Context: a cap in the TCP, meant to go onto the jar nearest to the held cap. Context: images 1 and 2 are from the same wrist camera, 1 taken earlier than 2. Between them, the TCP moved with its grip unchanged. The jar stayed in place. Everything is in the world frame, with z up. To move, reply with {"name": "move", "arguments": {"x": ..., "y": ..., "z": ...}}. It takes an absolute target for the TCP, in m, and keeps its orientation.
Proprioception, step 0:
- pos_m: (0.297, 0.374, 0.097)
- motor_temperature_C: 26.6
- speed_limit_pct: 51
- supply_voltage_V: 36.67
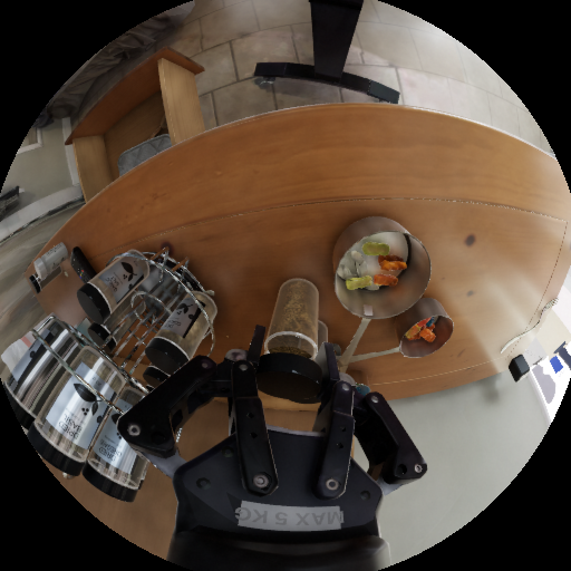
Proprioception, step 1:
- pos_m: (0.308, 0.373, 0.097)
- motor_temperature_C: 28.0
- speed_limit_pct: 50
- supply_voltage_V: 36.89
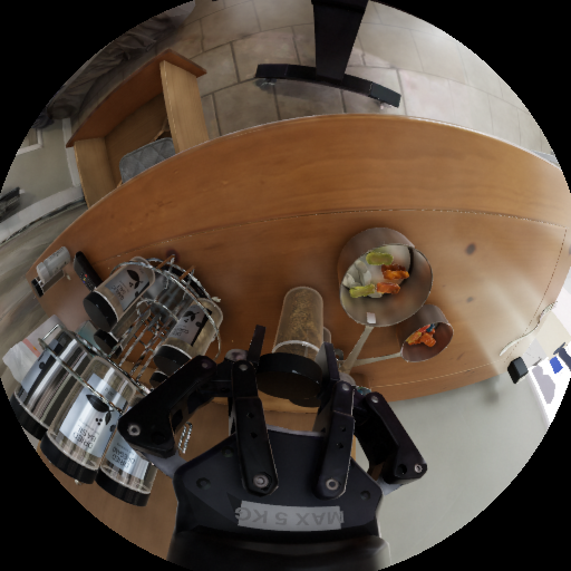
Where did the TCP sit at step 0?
(0.297, 0.374, 0.097)

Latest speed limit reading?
50%
